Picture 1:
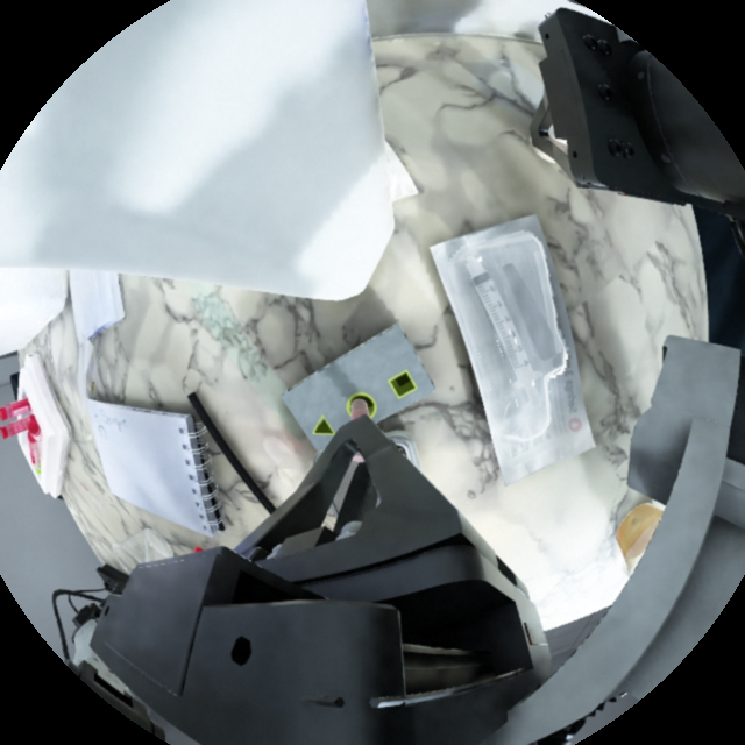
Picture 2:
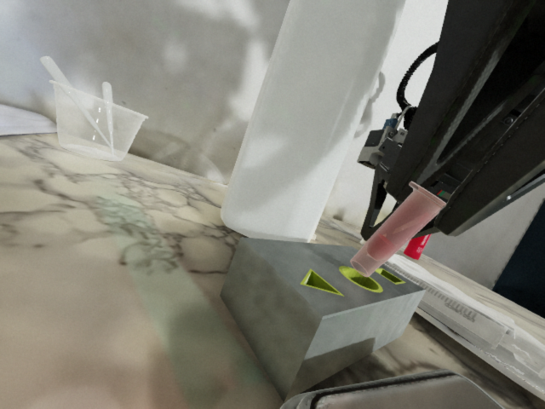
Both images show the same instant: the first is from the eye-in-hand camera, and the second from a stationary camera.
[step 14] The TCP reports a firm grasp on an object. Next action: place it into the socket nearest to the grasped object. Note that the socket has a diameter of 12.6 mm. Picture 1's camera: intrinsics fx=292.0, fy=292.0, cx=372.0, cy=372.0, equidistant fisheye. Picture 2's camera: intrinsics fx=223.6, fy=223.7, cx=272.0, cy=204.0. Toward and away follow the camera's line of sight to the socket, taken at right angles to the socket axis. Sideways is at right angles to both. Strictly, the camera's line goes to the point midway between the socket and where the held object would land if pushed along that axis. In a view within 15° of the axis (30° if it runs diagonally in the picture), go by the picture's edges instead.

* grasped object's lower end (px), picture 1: (359, 405)
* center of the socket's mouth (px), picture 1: (361, 407)
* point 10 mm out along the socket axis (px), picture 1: (358, 414)
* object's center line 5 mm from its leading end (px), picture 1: (359, 411)
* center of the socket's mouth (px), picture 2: (360, 278)
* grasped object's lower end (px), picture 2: (359, 268)
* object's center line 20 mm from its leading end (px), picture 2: (401, 226)
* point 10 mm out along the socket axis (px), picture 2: (372, 252)
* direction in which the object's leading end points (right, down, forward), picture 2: [-0.53, 0.77, 0.35]
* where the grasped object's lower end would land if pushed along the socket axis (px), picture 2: (356, 275)
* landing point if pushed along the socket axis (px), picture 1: (360, 404)
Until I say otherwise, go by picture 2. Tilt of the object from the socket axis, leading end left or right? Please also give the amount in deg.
16.9° left
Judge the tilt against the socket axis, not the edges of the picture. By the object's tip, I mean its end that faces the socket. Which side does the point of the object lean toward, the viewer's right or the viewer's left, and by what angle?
The viewer's left, 16.9°
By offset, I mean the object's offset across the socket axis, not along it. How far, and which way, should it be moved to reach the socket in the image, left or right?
2 mm right
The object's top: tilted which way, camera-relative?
Toward the camera.
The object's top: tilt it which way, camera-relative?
Away from the camera.
